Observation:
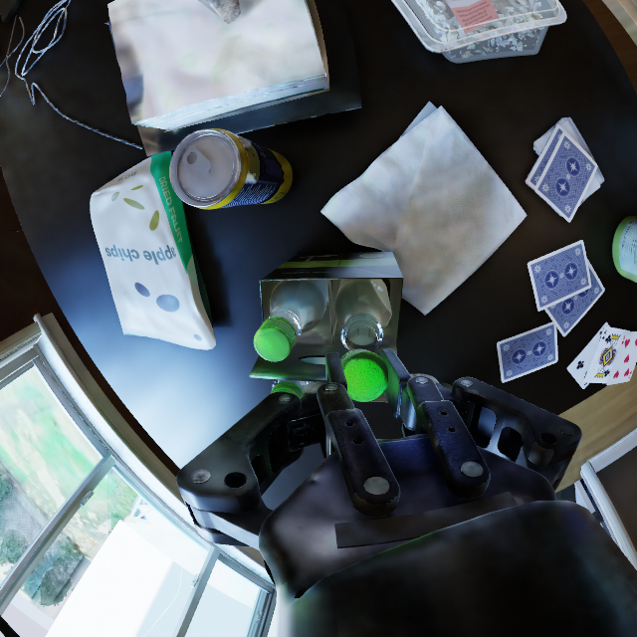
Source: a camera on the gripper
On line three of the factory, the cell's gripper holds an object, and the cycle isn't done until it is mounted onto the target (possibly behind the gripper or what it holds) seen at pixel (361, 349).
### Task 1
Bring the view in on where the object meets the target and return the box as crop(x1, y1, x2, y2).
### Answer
crop(290, 300, 400, 410)
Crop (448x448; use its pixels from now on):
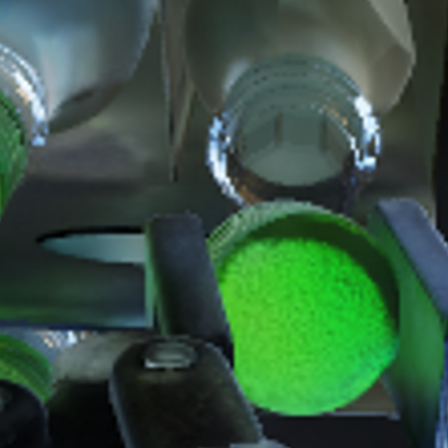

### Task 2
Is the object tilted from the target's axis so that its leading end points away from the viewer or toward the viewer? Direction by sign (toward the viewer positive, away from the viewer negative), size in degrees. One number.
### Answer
-24

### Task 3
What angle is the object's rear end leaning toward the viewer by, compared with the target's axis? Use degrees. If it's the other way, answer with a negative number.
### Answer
24

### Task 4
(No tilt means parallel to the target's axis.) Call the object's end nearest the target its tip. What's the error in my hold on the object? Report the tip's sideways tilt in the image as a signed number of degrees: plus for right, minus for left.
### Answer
-11°

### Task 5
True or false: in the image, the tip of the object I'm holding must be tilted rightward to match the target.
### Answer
True
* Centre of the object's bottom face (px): (282, 296)
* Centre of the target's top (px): (290, 201)
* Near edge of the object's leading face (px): (280, 200)
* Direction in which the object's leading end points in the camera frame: [-0.05, 0.03, 1.00]
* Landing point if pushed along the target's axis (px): (288, 204)
